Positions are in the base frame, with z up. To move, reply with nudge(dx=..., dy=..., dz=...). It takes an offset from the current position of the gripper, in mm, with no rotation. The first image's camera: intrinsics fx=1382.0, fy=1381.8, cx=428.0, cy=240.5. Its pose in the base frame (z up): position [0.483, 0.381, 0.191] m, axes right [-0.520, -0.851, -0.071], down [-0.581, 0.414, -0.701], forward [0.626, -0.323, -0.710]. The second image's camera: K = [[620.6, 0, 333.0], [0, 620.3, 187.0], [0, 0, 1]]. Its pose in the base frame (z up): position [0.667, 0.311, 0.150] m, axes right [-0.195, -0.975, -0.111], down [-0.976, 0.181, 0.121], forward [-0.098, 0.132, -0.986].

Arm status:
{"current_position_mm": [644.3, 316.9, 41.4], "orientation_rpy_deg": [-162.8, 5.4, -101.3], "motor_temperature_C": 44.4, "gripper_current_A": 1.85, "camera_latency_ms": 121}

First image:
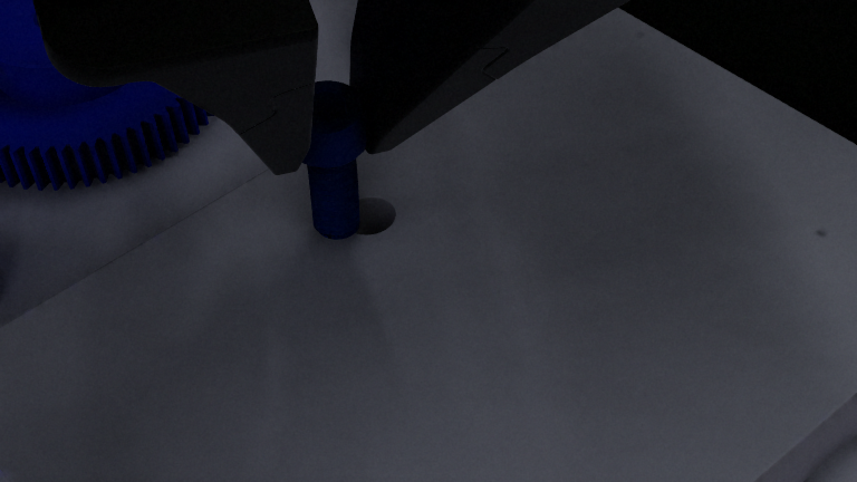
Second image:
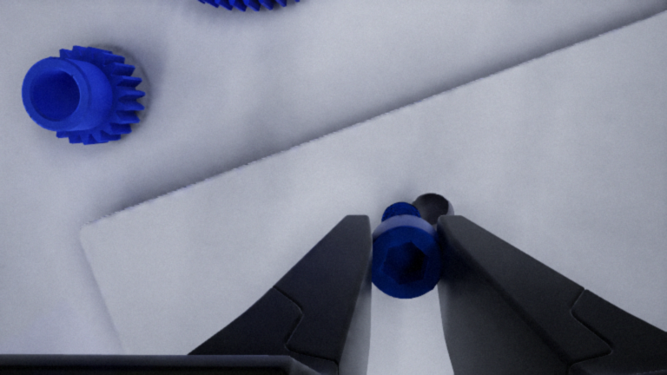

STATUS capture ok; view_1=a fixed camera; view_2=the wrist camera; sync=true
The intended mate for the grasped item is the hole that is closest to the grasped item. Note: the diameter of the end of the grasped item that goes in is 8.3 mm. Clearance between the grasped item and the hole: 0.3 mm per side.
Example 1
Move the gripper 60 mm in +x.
nudge(dx=60.0, dy=0.0, dz=0.0)

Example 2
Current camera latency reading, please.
121 ms

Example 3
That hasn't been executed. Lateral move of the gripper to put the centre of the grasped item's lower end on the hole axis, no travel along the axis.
nudge(dx=-0.3, dy=-6.2, dz=0.0)
